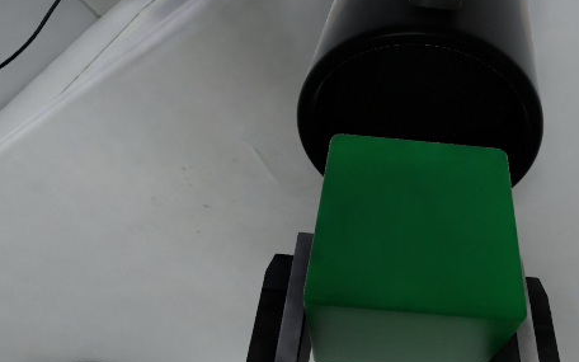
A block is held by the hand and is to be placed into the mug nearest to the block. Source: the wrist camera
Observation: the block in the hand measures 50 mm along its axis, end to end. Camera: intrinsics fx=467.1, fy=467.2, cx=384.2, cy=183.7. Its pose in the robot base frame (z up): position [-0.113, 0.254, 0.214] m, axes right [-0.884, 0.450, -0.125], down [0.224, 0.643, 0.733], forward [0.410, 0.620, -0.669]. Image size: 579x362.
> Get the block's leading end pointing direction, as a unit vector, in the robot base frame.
[0.01, -0.12, -0.99]
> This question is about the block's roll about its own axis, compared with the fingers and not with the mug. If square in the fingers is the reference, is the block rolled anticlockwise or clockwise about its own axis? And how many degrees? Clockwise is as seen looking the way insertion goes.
1° anticlockwise
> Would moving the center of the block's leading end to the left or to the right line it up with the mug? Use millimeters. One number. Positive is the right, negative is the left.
0.0
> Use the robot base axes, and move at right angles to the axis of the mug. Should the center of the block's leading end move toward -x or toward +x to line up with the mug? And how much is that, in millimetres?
0.2 mm +x
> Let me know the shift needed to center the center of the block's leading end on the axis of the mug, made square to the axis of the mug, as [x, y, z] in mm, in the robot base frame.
[0.2, 0.3, 0.0]
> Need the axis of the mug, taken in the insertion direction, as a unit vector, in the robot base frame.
[0.00, 0.00, -1.00]
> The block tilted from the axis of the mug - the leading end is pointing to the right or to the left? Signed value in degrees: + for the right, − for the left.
-4
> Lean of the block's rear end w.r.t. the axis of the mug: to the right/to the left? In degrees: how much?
4° right
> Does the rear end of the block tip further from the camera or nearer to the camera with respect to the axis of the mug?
further
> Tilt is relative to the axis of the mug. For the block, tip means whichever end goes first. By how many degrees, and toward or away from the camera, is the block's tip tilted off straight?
5 degrees, toward the camera.
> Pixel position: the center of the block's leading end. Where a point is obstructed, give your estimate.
x=409, y=190
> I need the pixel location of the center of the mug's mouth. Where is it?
x=415, y=143
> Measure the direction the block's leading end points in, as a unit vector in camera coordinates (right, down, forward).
[0.06, -0.80, 0.60]
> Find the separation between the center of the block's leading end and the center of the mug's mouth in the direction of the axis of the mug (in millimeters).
22.8
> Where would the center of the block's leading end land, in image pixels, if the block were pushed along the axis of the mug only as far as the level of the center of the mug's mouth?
x=415, y=142
